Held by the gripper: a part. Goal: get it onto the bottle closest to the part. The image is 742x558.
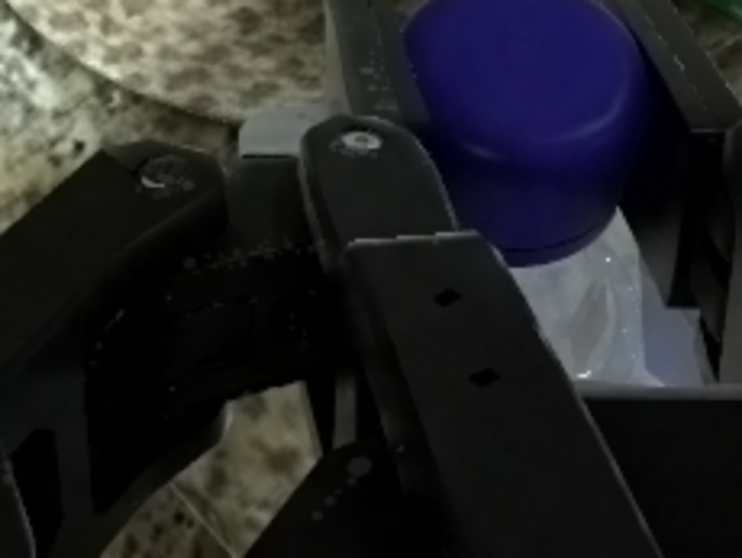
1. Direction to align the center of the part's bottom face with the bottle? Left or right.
Left
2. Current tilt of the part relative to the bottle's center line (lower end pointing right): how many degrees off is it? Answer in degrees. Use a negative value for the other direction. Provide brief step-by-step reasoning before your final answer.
Lower end at x=499, y=163
20 mm back along its center line: x=522, y=60
If it were straight, that would be at x=480, y=87
The difference has a component of 47.8 px right
At about 9.12 px/mm, that's 47.8 / 9.12 = 5.2 mm
Its rear end leans asin(5.2 / 20) = 15° that way, so its lower end points left
Answer: -15
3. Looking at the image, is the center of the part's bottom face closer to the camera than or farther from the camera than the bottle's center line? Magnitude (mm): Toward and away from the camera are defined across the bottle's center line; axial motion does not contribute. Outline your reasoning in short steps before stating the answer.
Lower end at x=499, y=163, bottle at x=512, y=270
Gap along the axis ≈ 22.7 mm
Pushed straight on, it lands at x=517, y=234
Its miss has a component of 34.3 px farther from the camera
Scale that way ≈ 7.12 px/mm
Offset = 34.3 / 7.12 = 4.8 mm
Answer: 4.8 mm farther
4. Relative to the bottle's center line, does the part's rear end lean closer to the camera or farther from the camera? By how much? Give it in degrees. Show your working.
Lower end at x=499, y=163
20 mm back along its center line: x=522, y=60
If it were straight, that would be at x=480, y=87
The difference has a component of 20.7 px farther from the camera
At about 7.95 px/mm, that's 20.7 / 7.95 = 2.6 mm
Its rear end leans asin(2.6 / 20) = 7° that way, so its lower end points closer to the camera
Answer: 7° farther
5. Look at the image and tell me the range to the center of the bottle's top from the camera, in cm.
18.7 cm
